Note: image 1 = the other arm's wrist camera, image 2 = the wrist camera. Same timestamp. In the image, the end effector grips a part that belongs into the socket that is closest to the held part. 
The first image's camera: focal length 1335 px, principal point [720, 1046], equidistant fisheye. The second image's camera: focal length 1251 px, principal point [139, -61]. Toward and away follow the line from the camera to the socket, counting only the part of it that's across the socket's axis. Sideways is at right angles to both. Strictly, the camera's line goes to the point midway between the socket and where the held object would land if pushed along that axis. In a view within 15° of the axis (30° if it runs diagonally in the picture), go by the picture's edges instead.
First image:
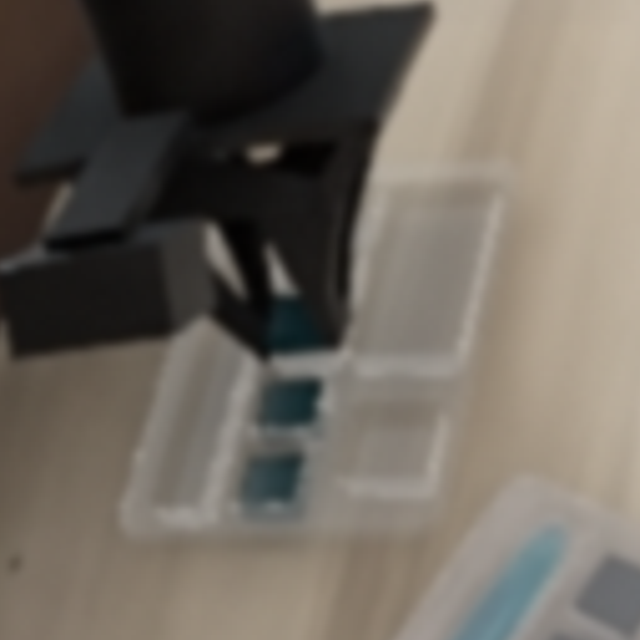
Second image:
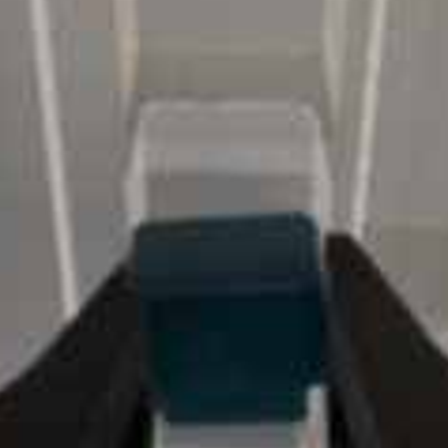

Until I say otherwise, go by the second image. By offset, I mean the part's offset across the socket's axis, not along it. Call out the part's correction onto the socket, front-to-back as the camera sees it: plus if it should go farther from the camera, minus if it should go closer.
-2.0 mm
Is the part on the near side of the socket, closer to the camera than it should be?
No
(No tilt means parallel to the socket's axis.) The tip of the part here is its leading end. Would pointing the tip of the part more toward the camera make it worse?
Yes
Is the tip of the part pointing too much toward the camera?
Yes
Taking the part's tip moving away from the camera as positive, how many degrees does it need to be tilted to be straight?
2°
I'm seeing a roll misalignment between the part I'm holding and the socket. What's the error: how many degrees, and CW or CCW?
7° CCW
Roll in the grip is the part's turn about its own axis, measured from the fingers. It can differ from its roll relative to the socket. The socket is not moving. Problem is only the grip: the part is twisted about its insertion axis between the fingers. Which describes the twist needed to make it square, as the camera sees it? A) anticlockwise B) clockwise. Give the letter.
B
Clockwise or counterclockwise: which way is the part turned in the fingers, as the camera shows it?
counterclockwise
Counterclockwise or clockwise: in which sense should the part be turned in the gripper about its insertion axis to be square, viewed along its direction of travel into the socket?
Clockwise
